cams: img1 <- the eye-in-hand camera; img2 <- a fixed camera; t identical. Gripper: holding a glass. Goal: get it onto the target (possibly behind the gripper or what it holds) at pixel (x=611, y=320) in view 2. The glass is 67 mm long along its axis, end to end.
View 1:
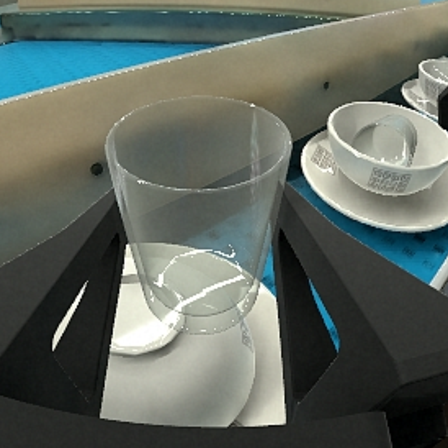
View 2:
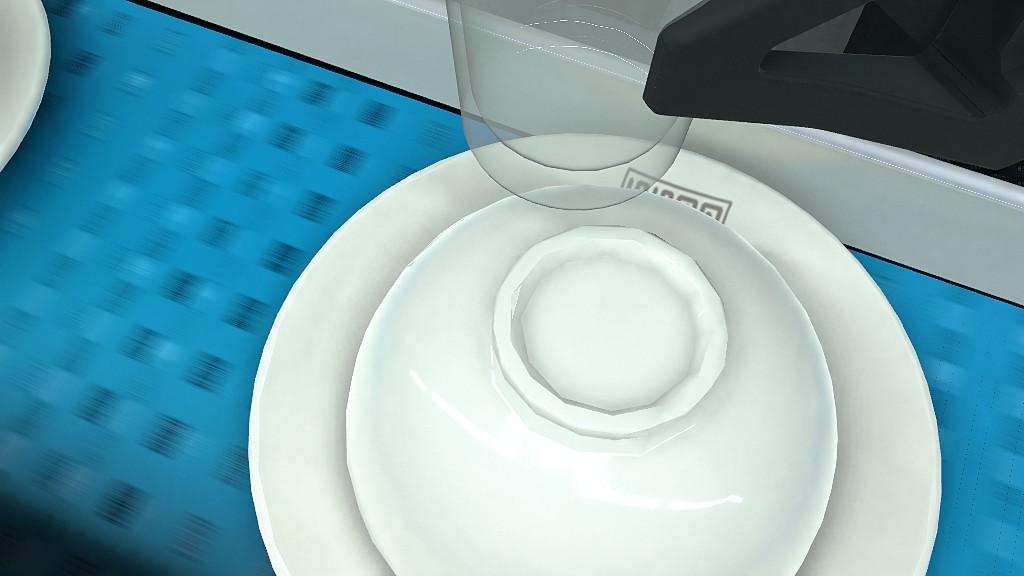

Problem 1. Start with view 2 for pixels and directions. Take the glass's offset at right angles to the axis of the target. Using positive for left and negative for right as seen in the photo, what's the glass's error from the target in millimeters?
+13.4 mm
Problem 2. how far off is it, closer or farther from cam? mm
farther, 26.3 mm
